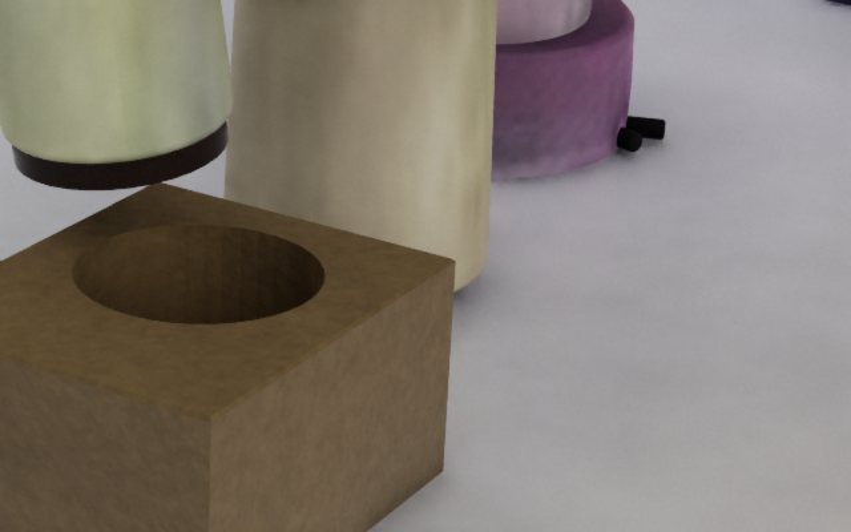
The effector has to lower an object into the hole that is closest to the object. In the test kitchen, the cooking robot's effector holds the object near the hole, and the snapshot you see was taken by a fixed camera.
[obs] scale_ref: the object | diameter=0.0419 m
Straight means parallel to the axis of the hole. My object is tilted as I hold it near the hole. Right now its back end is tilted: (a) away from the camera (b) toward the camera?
b
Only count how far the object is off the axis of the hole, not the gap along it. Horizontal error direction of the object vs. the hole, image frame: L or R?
L
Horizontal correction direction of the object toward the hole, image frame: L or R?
R
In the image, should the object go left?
No
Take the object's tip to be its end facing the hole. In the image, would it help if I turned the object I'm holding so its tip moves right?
No
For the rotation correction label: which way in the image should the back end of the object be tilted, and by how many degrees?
Right, 7°
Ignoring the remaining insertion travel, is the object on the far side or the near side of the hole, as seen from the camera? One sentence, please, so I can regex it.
It is on the far side.
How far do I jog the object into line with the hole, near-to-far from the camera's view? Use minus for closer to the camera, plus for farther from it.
-23 mm
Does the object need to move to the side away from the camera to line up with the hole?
No
